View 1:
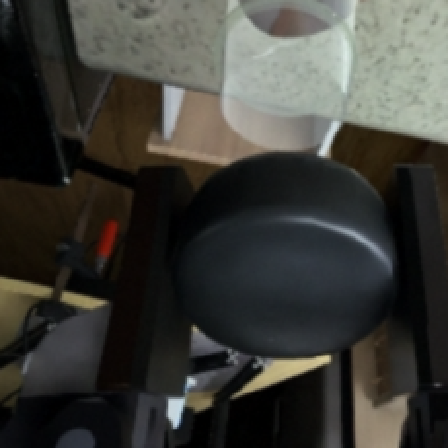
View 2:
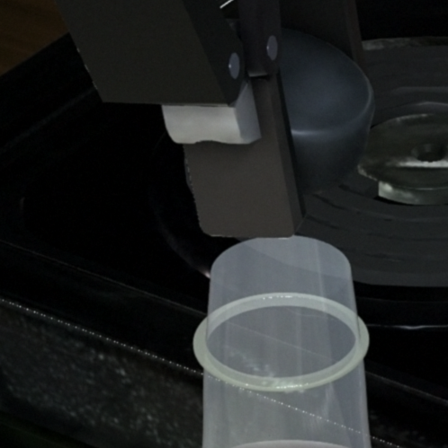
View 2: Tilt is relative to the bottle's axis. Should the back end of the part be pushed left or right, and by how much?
Left, 16°
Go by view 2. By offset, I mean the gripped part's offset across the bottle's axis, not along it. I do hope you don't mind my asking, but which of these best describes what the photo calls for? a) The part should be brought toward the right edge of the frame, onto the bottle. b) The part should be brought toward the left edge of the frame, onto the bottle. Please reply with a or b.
a
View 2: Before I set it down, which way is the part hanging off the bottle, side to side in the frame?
Left
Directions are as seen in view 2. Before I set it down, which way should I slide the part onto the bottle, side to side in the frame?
Right
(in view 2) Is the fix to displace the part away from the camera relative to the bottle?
Yes
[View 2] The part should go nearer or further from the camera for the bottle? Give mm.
Further, 3 mm.
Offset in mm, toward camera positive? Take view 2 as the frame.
3 mm
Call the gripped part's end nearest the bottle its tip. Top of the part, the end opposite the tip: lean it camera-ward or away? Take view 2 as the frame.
Away
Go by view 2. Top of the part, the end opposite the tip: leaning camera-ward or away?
Camera-ward
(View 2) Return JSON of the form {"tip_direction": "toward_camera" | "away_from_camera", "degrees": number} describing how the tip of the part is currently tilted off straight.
{"tip_direction": "away_from_camera", "degrees": 8}
